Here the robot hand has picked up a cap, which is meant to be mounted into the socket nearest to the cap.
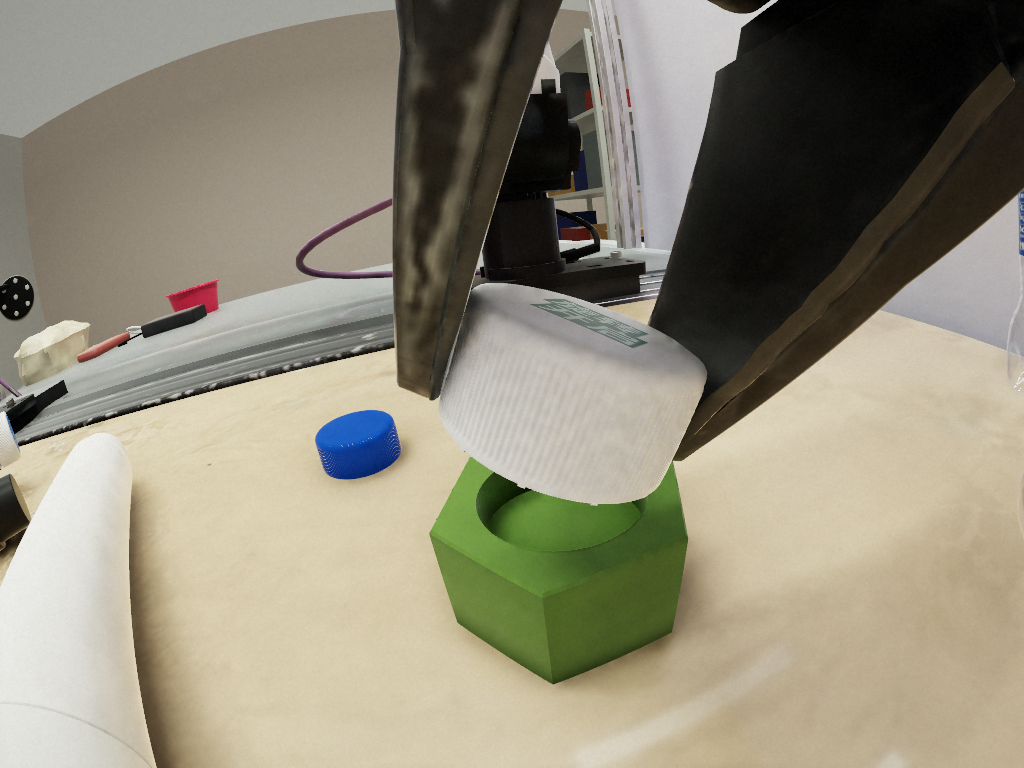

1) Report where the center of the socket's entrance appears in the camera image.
(561, 492)
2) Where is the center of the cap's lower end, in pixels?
(553, 431)
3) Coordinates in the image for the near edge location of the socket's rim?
(566, 551)
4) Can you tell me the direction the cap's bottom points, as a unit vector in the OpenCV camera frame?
[-0.27, 0.89, 0.36]
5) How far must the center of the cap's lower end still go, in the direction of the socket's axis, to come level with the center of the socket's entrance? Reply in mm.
21 mm
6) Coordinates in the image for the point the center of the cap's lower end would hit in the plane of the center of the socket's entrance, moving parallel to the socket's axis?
(563, 551)
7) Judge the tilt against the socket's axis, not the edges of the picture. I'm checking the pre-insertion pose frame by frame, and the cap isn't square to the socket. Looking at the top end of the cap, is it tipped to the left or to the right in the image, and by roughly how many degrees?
To the right, about 23°
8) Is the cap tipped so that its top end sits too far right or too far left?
right
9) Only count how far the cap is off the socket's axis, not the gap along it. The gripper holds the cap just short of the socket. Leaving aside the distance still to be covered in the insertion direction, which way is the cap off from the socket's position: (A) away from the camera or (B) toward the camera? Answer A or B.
B
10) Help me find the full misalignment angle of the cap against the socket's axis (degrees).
23 degrees
